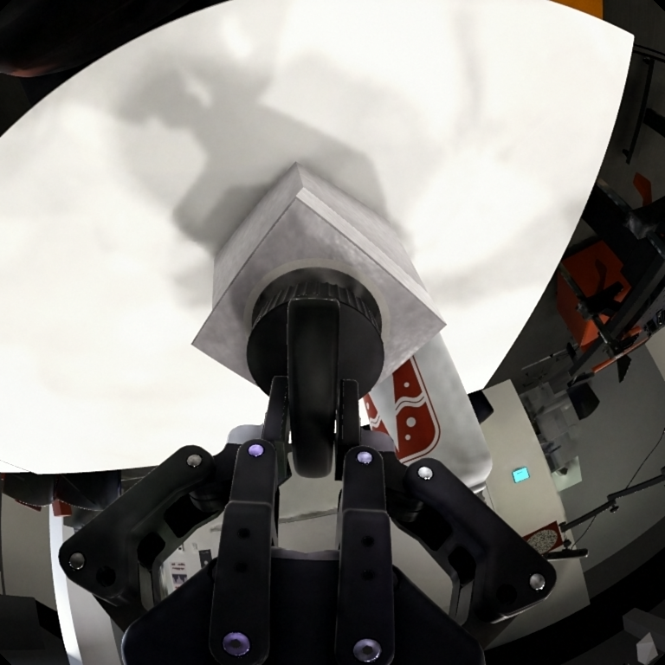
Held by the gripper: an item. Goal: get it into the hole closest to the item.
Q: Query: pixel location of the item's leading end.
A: (316, 339)
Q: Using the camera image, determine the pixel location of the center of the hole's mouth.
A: (316, 329)
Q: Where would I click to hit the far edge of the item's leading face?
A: (312, 387)
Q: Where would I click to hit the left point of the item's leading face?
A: (254, 334)
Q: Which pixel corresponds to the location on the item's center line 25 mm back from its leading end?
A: (314, 365)
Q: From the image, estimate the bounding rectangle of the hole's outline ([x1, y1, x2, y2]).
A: [251, 267, 381, 379]
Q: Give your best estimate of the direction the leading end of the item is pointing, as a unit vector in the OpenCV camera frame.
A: [-0.02, -0.48, 0.88]
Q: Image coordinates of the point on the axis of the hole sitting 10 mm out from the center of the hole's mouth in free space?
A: (315, 339)
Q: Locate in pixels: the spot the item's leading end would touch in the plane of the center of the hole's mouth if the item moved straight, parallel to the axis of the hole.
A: (316, 336)
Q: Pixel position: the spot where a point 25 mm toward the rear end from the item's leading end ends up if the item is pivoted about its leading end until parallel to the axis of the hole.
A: (313, 367)
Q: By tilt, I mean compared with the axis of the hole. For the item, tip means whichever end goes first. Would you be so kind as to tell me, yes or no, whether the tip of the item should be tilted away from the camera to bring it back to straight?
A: No
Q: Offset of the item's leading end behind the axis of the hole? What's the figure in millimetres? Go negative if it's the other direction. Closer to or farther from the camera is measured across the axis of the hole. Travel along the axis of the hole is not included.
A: 5.0
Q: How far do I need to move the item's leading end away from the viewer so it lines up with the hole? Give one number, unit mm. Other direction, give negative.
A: -5.0
